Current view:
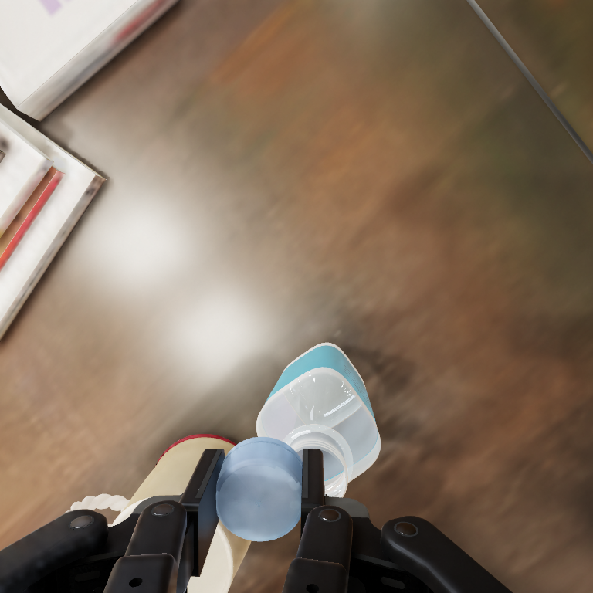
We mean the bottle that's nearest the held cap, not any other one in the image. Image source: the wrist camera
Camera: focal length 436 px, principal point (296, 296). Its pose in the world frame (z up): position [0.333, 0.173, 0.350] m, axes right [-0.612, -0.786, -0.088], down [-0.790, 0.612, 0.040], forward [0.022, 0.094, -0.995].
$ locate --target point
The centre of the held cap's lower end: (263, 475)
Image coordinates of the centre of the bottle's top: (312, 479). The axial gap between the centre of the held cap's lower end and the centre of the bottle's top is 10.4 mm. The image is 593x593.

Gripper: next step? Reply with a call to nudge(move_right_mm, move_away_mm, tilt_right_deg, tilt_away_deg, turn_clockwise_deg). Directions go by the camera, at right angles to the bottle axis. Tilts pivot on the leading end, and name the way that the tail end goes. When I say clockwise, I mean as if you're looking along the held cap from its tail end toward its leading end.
nudge(18.5, 1.7, -6, -6, 0)

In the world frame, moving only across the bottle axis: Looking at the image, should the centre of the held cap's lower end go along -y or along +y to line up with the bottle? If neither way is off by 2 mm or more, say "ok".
-y

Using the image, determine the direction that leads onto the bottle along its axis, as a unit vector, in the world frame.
[0.00, 0.00, -1.00]

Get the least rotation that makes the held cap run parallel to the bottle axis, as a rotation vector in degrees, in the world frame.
[1, 8, 0]
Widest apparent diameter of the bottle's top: 71 px
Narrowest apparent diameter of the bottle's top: 67 px
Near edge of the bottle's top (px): (320, 446)
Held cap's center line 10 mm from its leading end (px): (260, 492)
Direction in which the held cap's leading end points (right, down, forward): [0.02, -0.17, 0.99]
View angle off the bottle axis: 25°
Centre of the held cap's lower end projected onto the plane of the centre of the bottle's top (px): (267, 463)
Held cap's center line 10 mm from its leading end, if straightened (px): (258, 488)
